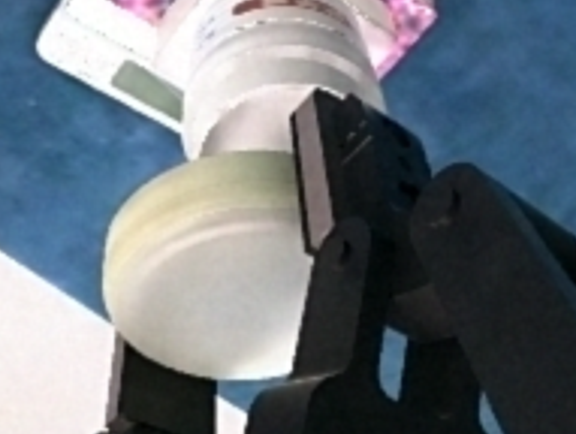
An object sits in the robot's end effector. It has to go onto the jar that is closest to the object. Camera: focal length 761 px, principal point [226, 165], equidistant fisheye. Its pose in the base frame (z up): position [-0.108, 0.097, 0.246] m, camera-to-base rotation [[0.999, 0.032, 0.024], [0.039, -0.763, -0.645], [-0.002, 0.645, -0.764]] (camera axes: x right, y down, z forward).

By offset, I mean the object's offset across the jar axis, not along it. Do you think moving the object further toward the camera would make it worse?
Yes
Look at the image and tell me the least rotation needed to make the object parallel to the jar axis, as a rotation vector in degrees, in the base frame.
[-2, -4, 0]
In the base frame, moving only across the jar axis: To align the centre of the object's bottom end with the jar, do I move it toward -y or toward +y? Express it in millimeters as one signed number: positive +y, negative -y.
-1.4
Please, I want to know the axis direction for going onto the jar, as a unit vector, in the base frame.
[0.00, 0.00, -1.00]
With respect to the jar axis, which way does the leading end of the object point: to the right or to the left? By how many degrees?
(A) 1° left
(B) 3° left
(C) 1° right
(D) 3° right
B
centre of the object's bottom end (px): [247, 254]
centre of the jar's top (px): [288, 164]
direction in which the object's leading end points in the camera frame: [-0.06, -0.68, 0.74]
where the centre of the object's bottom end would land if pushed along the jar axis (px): [244, 158]
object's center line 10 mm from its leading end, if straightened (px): [247, 293]
